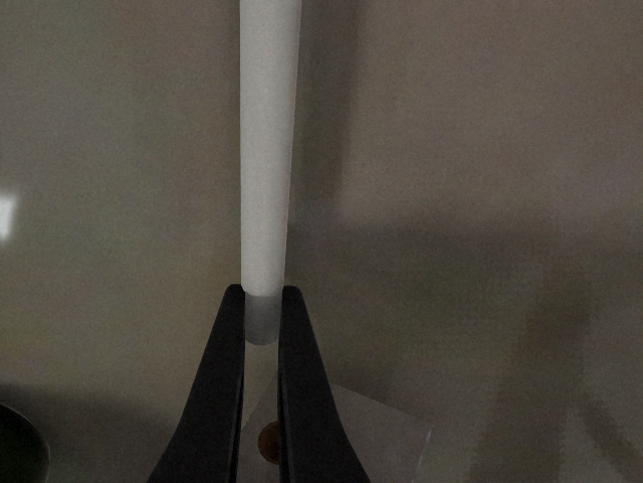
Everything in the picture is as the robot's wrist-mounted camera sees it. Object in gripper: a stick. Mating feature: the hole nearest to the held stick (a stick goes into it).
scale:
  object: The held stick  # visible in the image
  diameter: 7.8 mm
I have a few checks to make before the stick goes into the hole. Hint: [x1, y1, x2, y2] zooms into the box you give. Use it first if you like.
[90, 193, 380, 483]
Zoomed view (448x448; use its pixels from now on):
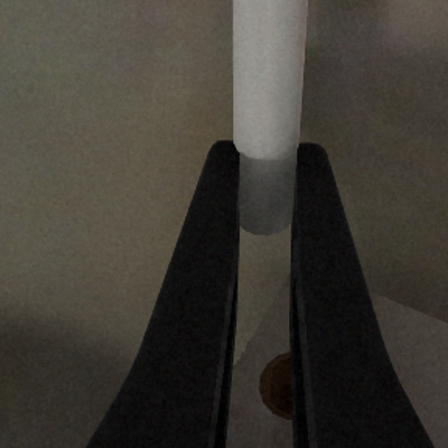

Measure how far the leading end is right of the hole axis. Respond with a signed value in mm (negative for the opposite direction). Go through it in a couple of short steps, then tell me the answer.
Leading end at (264, 214), hole at (296, 384)
Gap along the axis ≈ 38.5 mm
Pushed straight in, it lands at (262, 366)
Its miss has a component of 35.0 px left
Scale that way ≈ 6.36 px/mm
Offset = 35.0 / 6.36 = 5.5 mm
Answer: -5.5

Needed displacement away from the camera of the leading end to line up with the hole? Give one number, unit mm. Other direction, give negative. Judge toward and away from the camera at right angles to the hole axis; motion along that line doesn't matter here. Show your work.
Leading end at (264, 214), hole at (296, 384)
Gap along the axis ≈ 38.5 mm
Pushed straight in, it lands at (262, 366)
Its miss has a component of 18.2 px away from the camera
Scale that way ≈ 5.8 px/mm
Offset = 18.2 / 5.8 = 3.1 mm
Answer: -3.1
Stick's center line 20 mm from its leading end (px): (267, 108)
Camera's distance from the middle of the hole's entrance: 16.0 cm
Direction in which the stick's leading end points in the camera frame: [-0.08, 0.72, 0.69]
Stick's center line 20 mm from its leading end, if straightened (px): (265, 107)
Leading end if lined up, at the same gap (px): (305, 234)
